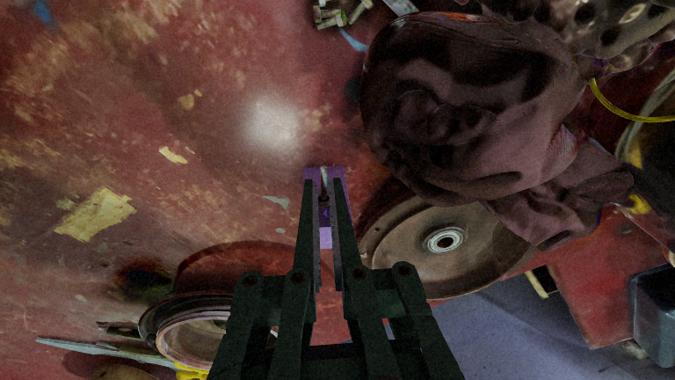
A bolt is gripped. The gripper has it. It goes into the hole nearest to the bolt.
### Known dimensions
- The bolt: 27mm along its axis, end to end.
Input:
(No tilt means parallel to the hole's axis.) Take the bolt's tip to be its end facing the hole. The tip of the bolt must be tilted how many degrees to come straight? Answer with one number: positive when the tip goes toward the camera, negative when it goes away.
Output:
-7°
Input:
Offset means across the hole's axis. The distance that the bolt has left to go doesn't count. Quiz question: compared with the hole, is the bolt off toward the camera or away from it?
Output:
Toward it
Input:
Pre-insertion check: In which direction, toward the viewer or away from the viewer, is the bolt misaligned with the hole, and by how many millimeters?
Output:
Toward the viewer, 5.9 mm
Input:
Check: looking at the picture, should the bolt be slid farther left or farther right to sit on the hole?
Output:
Farther right
